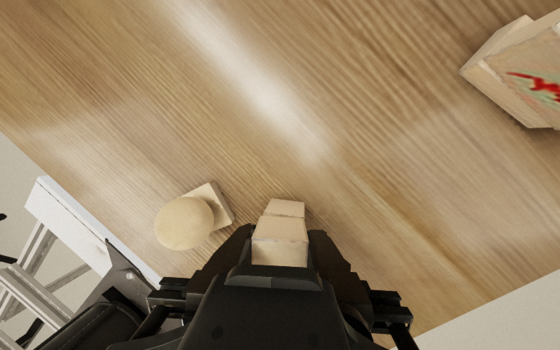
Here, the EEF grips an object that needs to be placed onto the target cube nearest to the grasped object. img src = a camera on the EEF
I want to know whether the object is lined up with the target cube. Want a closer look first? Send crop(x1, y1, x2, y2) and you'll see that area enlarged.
crop(230, 170, 340, 280)
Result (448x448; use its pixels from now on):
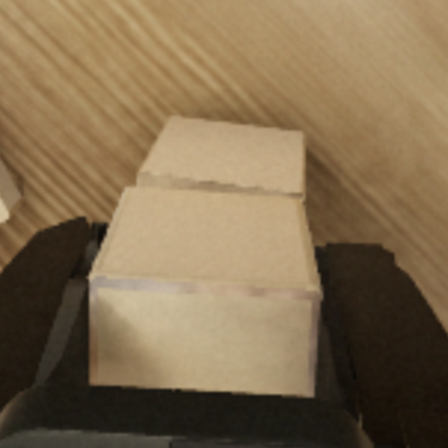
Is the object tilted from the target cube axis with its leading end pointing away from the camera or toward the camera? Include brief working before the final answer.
If it were straight, the object would be seen about 34° from end-on
It's seen about 30° from end-on
Its rear end leans 34 - 30 = 4° toward the camera, so its leading end points away from the camera
So: away
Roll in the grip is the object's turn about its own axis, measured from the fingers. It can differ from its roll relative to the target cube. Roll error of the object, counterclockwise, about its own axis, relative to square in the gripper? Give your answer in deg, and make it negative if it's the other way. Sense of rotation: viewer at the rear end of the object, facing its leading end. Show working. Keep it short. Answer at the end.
Across its leading end, its midline runs from (121, 267) to (300, 281)
Square in the fingers, that would run from (121, 269) to (300, 278)
So it's rolled about 2° clockwise
So: -2
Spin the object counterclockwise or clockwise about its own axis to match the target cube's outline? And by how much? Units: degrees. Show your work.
Across its leading end, its midline runs from (121, 267) to (300, 281)
Matched to the target cube, that would run from (121, 265) to (300, 282)
So it's rolled about 1° counterclockwise
So: clockwise, 1°
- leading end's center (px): (210, 274)
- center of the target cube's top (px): (213, 254)
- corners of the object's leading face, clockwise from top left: (124, 184), (307, 197), (293, 360), (118, 346)
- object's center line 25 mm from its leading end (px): (203, 369)
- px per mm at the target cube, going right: 5.5
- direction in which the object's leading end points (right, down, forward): [0.05, -0.15, 0.99]
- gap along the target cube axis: 5.4 mm
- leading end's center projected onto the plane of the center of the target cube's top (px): (214, 257)
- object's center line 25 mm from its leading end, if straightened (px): (184, 377)
